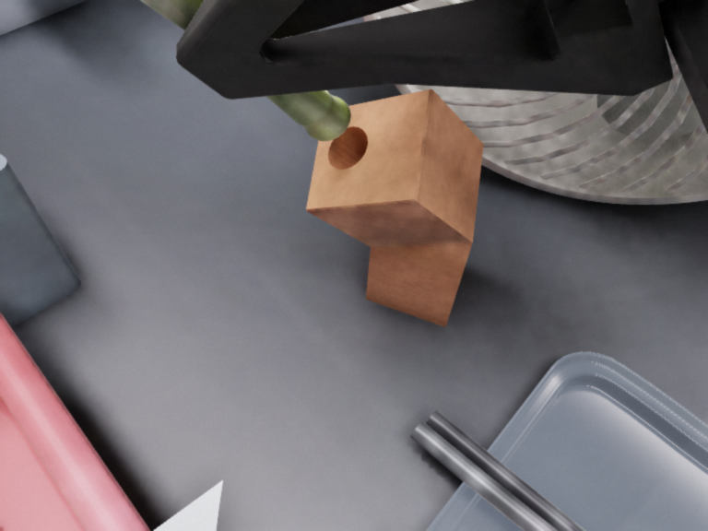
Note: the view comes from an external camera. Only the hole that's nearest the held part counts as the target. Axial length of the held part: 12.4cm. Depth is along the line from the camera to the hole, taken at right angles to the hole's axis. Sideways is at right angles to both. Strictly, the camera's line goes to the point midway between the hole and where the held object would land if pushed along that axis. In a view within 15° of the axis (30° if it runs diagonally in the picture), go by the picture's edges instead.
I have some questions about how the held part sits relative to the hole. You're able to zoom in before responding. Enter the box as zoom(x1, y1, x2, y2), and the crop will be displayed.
zoom(260, 50, 430, 220)
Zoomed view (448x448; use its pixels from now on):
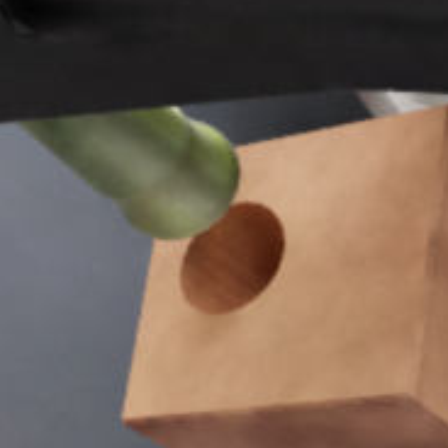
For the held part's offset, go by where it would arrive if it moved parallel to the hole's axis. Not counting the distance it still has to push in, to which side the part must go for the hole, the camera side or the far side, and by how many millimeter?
To the far side, 3.2 mm.
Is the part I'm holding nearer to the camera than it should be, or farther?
It's nearer than it should be.
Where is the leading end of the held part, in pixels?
(195, 193)
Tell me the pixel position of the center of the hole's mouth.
(231, 259)
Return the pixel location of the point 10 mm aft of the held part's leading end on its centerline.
(126, 138)
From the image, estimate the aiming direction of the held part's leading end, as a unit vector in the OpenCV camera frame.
[0.54, 0.28, 0.80]
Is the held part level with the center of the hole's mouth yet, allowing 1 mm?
no
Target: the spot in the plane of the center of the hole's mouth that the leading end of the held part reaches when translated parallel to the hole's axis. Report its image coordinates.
(268, 249)
